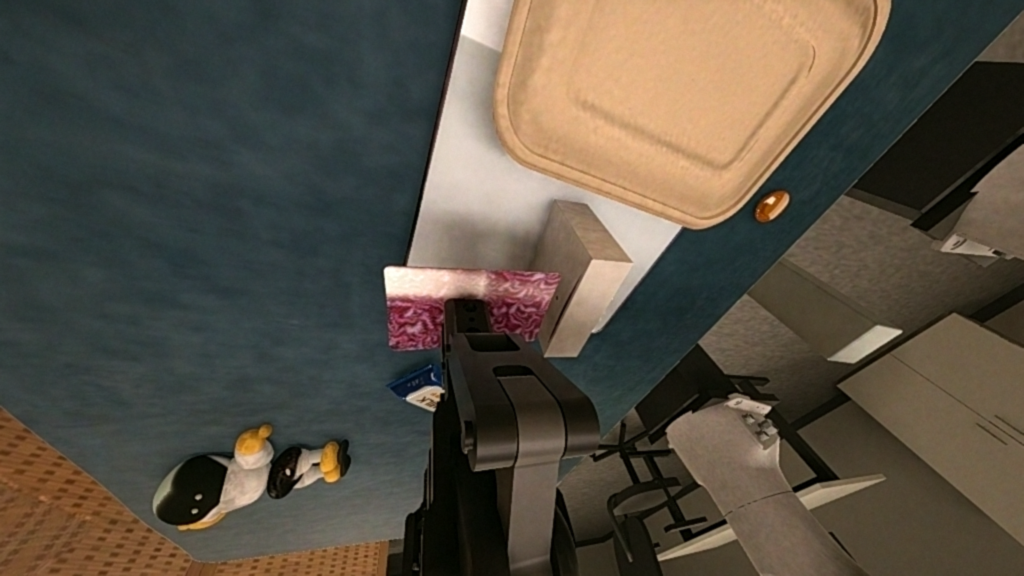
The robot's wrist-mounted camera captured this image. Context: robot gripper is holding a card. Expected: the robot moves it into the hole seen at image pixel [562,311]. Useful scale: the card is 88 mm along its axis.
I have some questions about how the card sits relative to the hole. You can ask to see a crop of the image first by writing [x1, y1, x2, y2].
[390, 110, 730, 450]
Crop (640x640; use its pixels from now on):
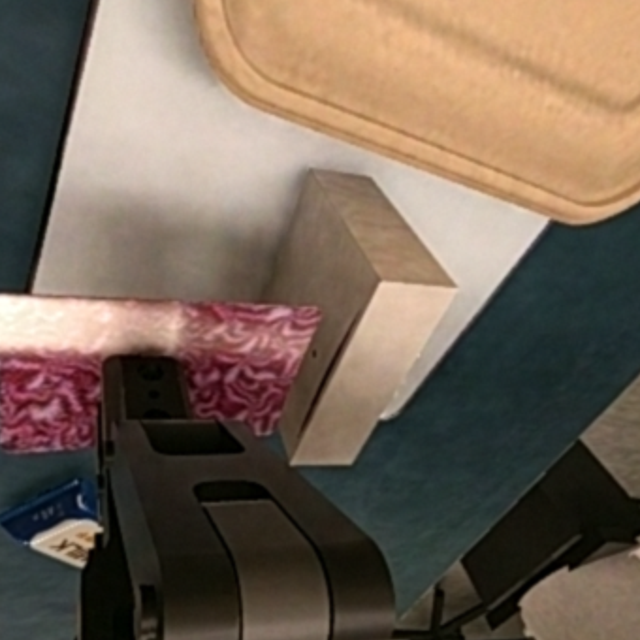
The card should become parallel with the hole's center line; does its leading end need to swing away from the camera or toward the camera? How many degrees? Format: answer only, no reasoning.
0 degrees
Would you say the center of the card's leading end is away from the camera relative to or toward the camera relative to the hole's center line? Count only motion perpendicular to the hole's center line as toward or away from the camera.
toward
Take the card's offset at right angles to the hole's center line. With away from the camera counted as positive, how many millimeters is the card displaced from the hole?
-19.5 mm
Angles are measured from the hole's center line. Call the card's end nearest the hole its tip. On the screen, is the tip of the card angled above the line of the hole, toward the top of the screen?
Yes
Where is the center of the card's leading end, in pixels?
[295, 376]
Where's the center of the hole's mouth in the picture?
[324, 378]
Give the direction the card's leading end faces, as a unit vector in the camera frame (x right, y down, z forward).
[0.96, 0.02, 0.29]
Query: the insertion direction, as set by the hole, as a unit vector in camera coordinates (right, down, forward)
[0.96, 0.05, 0.29]
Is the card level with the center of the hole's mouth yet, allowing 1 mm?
no
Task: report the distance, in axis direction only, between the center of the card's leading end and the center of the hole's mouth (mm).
19.8 mm
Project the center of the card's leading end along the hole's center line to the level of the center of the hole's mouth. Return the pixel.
[352, 378]
